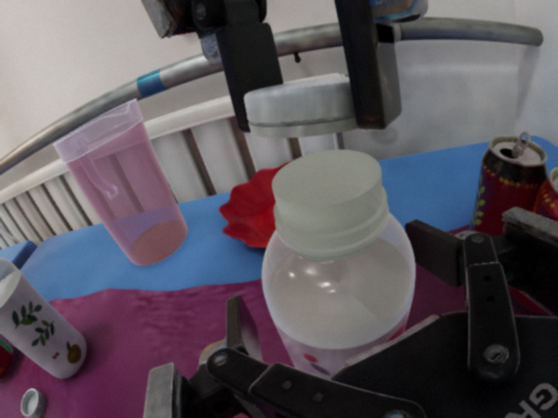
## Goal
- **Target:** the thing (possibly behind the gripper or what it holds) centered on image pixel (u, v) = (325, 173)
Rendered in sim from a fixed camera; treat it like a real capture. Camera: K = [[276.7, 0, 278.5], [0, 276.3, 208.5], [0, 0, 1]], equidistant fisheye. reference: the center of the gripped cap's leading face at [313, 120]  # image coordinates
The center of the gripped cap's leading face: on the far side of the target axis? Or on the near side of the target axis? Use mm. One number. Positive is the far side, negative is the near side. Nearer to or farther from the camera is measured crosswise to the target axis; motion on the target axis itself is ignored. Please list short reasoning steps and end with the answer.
Lower end at [313, 120], target at [325, 173]
Gap along the axis ≈ 15.8 mm
Pushed straight on, it lands at [322, 165]
Its miss has a component of 8.4 px to the far side
Scale that way ≈ 1.43 px/mm
Offset = 8.4 / 1.43 = 5.9 mm
So: 5.9
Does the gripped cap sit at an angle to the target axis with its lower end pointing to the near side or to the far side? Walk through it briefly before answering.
If it were straight, the gripped cap would be seen about 73° from end-on
It's seen about 79° from end-on
Its upper end leans 79 - 73 = 6° to the far side, so its lower end points to the near side
So: Near side
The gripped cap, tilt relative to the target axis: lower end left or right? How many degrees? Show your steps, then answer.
Lower end at [313, 120]
10 mm back along its center line: [309, 89]
If it were straight, that would be at [307, 89]
The difference has a component of 2.4 px right
At about 3.35 px/mm, that's 2.4 / 3.35 = 0.7 mm
Its upper end leans asin(0.7 / 10) = 4° that way, so its lower end points left
So: Left, 4 degrees
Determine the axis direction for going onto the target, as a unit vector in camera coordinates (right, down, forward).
[0.24, 0.80, 0.55]
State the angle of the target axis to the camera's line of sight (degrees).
62 degrees
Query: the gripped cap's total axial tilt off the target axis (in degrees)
8 degrees
